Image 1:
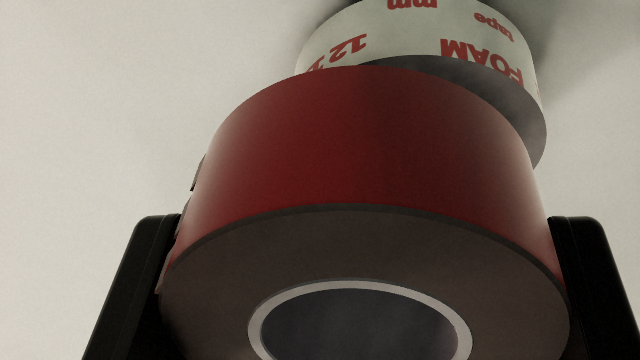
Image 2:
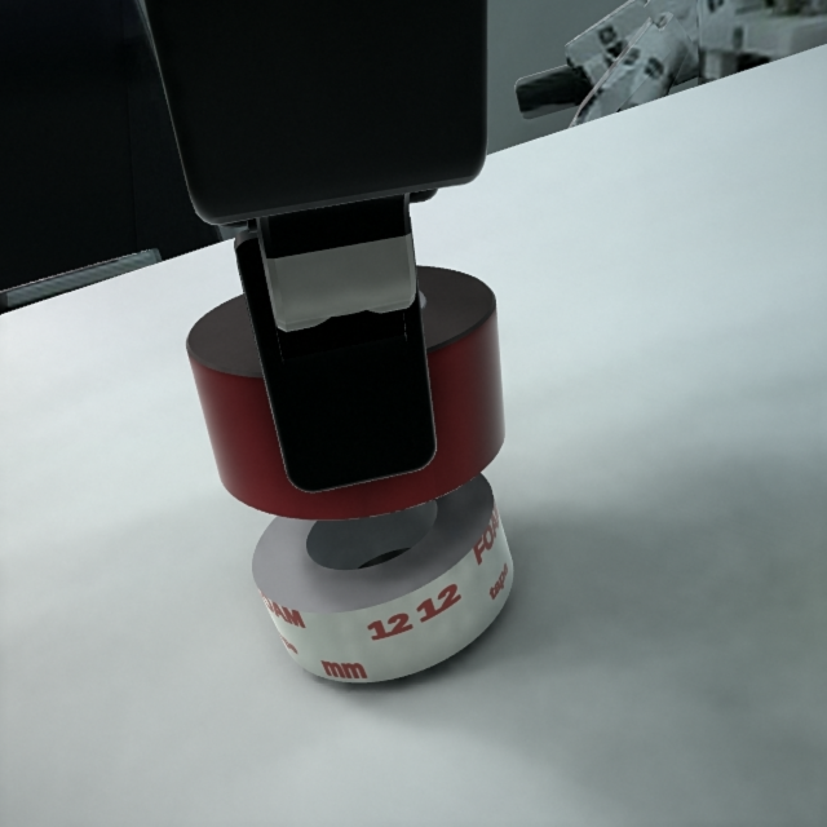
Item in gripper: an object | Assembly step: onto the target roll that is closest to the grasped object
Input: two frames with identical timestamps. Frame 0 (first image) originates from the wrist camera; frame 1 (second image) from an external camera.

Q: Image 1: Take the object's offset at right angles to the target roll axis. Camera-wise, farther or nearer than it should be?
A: Nearer
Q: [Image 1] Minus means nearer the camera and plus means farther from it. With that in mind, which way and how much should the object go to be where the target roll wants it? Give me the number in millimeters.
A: +3 mm
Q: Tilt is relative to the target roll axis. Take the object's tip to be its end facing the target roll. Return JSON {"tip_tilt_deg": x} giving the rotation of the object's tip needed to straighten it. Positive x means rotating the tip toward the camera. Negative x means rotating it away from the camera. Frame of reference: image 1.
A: {"tip_tilt_deg": 9}
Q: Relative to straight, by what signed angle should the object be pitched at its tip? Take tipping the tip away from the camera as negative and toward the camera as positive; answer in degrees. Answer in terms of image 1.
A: +9°
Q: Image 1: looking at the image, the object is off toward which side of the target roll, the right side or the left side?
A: the left side
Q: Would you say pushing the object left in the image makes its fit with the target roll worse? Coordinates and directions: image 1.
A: Yes
